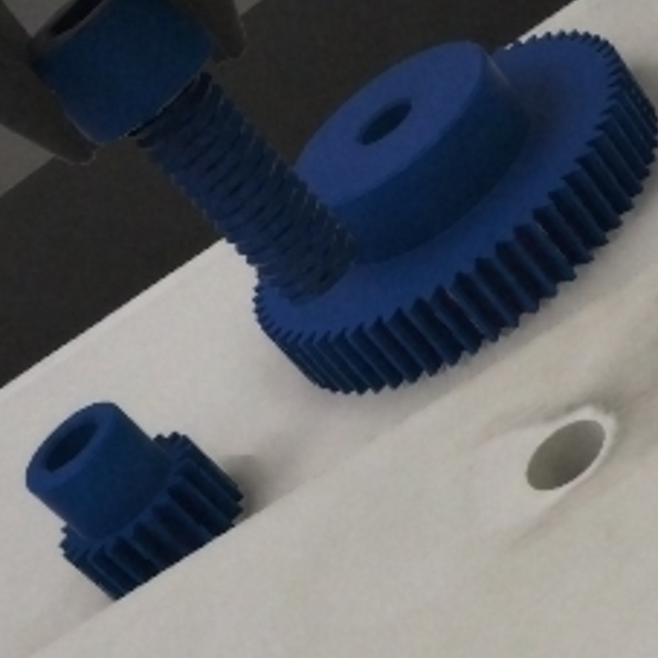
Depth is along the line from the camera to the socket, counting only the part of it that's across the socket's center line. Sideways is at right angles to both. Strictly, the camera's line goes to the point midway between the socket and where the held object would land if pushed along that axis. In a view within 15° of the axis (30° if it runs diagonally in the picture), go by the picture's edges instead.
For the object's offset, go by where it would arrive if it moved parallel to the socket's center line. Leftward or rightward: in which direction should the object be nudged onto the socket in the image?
Rightward
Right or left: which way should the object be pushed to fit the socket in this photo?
It should be pushed to the right.
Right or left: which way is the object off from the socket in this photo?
It's off to the left.
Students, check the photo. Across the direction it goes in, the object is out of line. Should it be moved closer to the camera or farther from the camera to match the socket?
Farther
